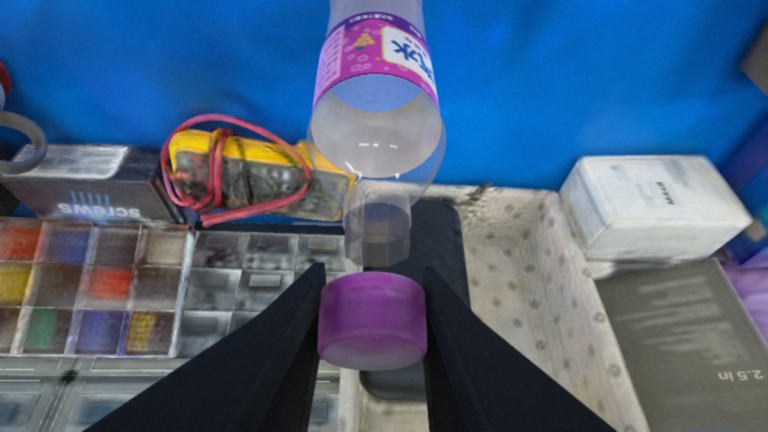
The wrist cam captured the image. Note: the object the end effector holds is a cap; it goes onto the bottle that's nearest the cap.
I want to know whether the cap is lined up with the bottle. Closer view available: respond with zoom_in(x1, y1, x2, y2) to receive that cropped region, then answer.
zoom_in(260, 130, 510, 380)
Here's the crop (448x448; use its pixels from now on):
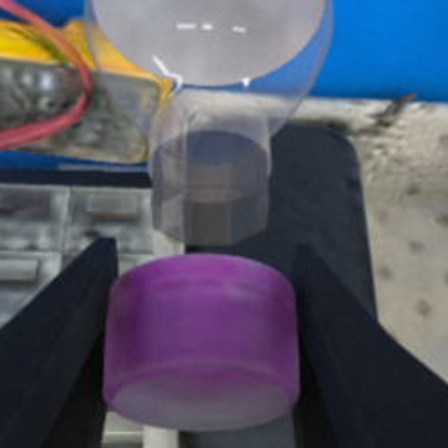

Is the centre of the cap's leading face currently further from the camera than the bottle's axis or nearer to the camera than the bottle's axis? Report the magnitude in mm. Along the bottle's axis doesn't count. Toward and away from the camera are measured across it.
Nearer, 14.4 mm

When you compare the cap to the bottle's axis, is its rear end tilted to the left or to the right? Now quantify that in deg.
0 deg

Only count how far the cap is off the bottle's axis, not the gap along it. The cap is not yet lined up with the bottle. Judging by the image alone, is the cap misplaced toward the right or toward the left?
Toward the left

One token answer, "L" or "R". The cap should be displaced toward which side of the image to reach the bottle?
R

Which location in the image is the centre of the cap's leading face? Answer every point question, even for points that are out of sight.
(202, 298)

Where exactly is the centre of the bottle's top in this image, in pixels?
(210, 217)

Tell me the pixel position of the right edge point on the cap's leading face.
(294, 298)

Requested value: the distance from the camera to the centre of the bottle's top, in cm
14.0 cm

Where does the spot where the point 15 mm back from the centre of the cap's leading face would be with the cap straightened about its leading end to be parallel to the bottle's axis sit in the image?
(202, 391)

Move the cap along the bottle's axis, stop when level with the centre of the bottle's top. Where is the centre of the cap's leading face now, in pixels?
(202, 175)

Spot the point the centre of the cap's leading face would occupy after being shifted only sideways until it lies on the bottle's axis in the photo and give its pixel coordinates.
(211, 333)
